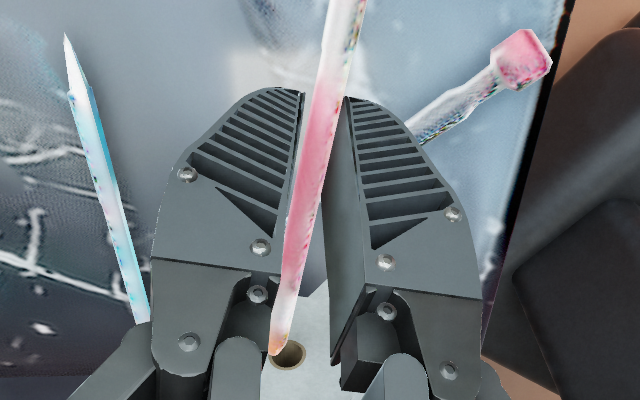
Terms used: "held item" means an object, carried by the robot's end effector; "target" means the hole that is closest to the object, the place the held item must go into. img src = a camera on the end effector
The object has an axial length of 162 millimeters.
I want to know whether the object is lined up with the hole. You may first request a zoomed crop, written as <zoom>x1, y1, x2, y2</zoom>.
<zoom>230, 280, 350, 400</zoom>
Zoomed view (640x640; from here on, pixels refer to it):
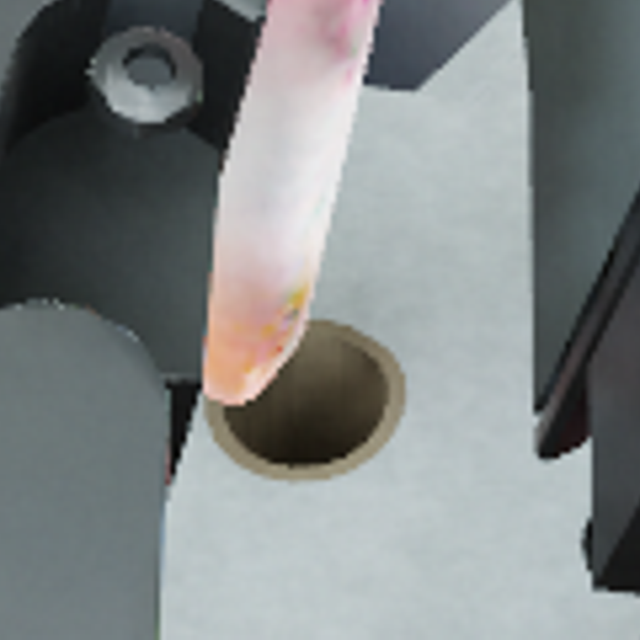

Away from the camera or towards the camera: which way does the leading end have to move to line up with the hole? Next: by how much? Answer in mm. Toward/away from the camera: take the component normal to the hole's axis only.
1.8 mm away

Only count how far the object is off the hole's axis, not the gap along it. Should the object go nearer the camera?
No

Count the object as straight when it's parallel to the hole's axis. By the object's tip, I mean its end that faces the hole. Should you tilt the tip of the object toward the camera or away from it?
away

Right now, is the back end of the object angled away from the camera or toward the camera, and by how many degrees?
Away from the camera, 6 degrees

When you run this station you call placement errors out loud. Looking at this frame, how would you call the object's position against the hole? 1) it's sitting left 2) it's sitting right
1

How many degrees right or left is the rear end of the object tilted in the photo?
12° right.
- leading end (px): [229, 378]
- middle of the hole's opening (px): [305, 397]
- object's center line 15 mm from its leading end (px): [269, 187]
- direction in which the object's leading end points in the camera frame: [-0.19, 0.85, 0.49]
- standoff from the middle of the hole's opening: 4.8 mm
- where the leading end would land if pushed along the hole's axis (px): [233, 429]
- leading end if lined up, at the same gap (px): [302, 346]
